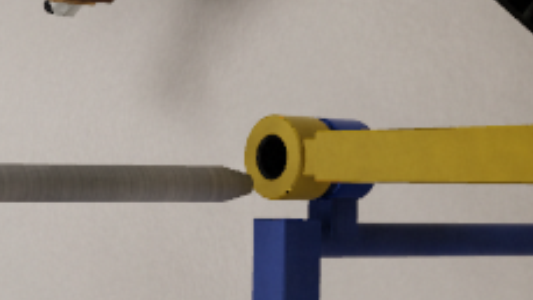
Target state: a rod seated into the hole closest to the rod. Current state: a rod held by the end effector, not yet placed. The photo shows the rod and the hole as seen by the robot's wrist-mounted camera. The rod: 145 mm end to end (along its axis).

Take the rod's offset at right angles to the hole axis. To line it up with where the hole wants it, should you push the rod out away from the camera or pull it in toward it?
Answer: Pull in

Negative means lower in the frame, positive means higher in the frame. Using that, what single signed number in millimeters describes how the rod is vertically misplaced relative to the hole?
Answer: -5 mm

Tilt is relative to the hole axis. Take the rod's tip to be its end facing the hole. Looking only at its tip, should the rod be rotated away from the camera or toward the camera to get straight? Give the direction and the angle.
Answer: Away from the camera, 6.8°

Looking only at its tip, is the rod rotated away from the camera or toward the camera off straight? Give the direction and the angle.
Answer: Toward the camera, 6.8°

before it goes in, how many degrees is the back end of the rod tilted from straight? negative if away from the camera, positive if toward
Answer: -6.8°
